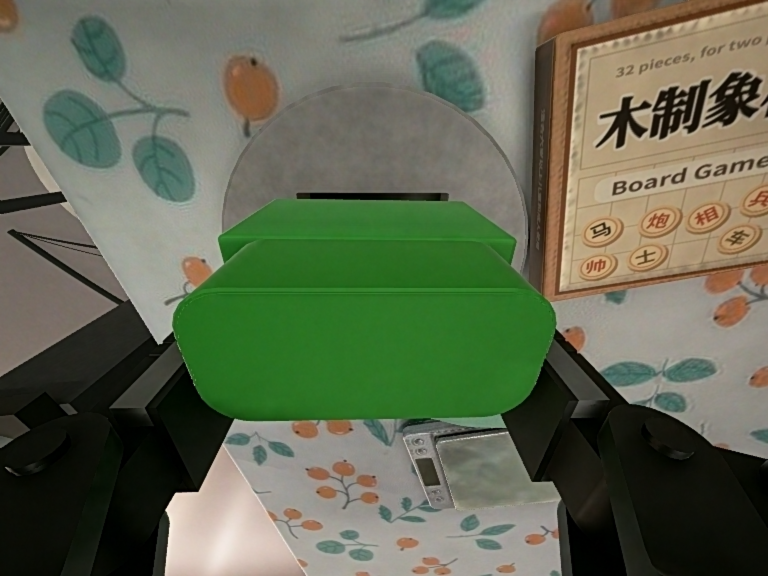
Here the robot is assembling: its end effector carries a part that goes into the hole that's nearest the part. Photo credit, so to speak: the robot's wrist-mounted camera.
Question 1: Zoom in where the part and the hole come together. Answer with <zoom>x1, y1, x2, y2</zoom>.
<zoom>160, 80, 580, 500</zoom>
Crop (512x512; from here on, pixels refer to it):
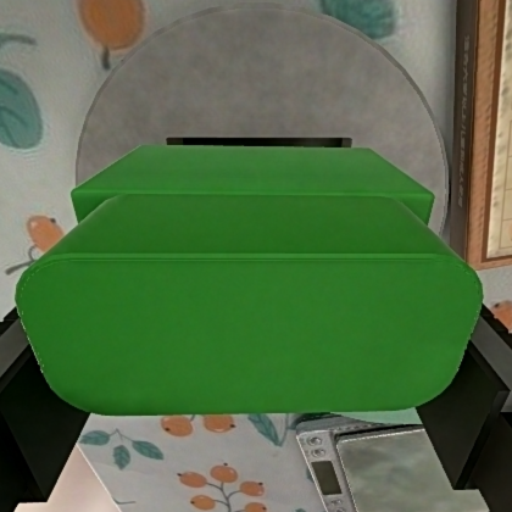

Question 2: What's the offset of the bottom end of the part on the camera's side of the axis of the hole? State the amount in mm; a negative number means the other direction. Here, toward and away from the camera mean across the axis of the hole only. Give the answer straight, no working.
4

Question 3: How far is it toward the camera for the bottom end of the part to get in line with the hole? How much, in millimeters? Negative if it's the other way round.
-4

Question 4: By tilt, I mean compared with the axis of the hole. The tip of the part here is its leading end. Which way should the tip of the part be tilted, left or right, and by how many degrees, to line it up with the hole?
Right, 4 degrees

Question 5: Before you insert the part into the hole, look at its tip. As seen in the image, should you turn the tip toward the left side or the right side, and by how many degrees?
The right side, 4 degrees

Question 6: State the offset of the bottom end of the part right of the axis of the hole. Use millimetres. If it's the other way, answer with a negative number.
0

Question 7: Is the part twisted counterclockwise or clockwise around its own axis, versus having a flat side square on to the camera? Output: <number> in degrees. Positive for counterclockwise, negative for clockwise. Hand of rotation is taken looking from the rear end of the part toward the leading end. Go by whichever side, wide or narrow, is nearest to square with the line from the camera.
0

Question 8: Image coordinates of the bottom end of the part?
x=257, y=250

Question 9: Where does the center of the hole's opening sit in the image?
x=260, y=224

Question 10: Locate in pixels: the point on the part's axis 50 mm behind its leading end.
x=256, y=379

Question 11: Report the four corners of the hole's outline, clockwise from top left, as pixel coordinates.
x=165, y=137, x=352, y=137, x=336, y=295, x=187, y=293

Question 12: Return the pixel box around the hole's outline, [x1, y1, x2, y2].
[165, 137, 352, 295]

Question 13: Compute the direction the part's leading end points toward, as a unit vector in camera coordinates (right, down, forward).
[-0.04, -0.47, 0.88]

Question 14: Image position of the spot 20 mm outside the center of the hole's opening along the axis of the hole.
x=256, y=247

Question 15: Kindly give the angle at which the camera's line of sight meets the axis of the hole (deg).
23°

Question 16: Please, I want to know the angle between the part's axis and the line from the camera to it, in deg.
28°

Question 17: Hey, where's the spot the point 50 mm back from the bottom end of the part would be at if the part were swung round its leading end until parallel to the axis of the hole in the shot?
x=238, y=376

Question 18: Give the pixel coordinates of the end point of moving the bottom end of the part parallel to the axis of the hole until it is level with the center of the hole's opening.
x=262, y=215
